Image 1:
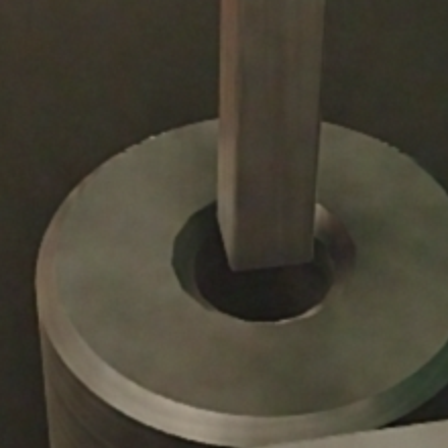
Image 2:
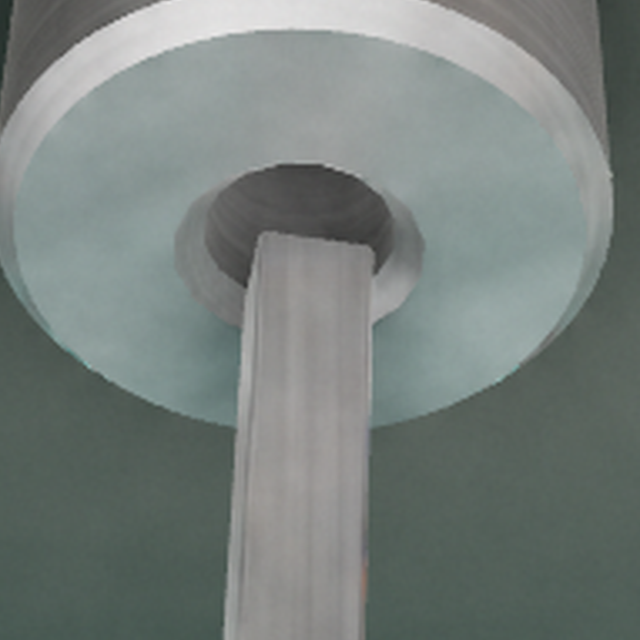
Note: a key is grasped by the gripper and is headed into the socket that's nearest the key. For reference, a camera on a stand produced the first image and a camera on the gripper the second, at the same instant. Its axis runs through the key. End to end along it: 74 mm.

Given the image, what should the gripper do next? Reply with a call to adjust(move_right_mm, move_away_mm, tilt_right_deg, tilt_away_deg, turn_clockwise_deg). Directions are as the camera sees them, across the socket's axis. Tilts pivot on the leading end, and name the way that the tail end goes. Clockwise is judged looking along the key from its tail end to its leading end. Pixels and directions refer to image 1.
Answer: adjust(0.0, -0.7, -1, 0, 0)
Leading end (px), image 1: [264, 241]
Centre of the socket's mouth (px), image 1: [263, 255]
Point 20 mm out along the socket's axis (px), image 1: [265, 100]
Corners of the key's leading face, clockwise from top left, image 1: [215, 216], [296, 207], [314, 266], [230, 276]
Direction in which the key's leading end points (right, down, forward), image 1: [0.00, 0.73, 0.68]
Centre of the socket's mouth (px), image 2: [298, 255]
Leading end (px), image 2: [308, 271]
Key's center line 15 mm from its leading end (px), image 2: [300, 443]
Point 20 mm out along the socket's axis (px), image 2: [292, 483]
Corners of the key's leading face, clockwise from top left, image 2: [260, 224], [375, 240], [353, 316], [243, 301]
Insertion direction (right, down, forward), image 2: [0.03, -0.86, 0.51]
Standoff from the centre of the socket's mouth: 1 mm
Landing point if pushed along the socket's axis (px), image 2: [308, 258]
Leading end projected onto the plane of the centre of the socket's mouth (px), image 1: [264, 250]

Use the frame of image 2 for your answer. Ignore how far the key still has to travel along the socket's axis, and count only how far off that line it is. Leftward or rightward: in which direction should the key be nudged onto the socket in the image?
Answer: Leftward

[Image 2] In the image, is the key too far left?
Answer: No
